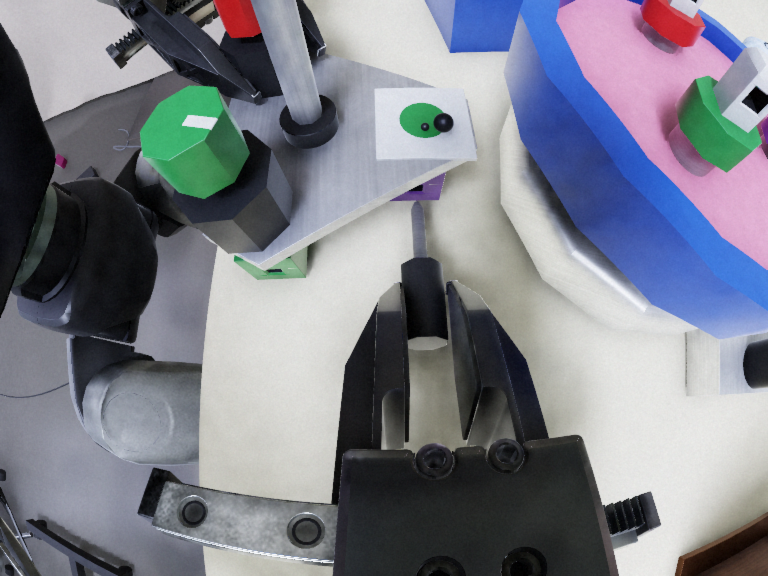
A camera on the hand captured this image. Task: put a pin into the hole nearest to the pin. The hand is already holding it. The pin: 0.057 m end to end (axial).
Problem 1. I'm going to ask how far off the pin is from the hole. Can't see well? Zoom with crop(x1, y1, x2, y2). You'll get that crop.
crop(350, 130, 500, 280)
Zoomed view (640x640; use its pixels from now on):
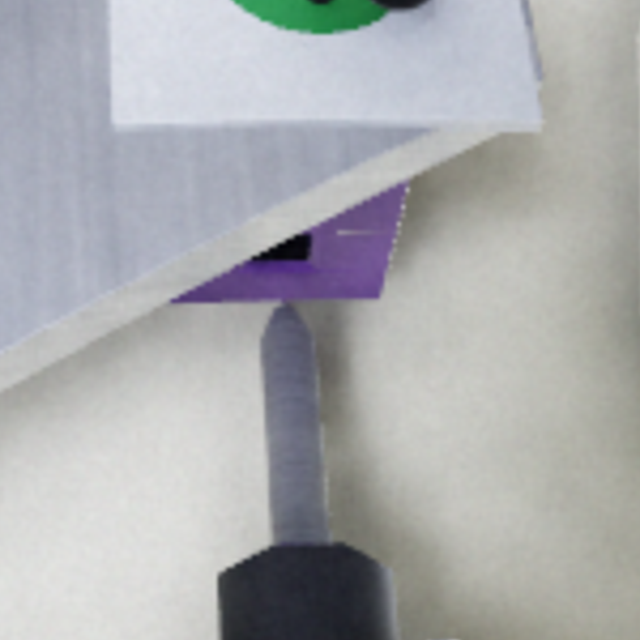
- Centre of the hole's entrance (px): (279, 251)
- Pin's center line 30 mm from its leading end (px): (304, 593)
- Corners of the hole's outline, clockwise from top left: (248, 236), (313, 234), (310, 266), (247, 268)
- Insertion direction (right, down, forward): [-0.02, -0.97, 0.25]
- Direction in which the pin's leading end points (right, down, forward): [-0.01, -0.89, 0.45]
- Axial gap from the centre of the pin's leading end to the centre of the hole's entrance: 8.4 mm
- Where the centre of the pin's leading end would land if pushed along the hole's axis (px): (279, 230)
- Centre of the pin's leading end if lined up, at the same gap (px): (284, 328)
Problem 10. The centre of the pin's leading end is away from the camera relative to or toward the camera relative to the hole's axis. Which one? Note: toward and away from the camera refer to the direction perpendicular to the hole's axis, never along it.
Toward
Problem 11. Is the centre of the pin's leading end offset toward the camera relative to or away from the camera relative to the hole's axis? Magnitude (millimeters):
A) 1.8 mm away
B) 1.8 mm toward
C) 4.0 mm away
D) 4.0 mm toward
D
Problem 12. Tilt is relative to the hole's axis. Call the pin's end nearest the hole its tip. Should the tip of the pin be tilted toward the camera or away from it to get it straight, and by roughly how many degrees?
Toward the camera, 12.2°
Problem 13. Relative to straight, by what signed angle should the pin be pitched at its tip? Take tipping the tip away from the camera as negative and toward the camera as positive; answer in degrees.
+12.2°
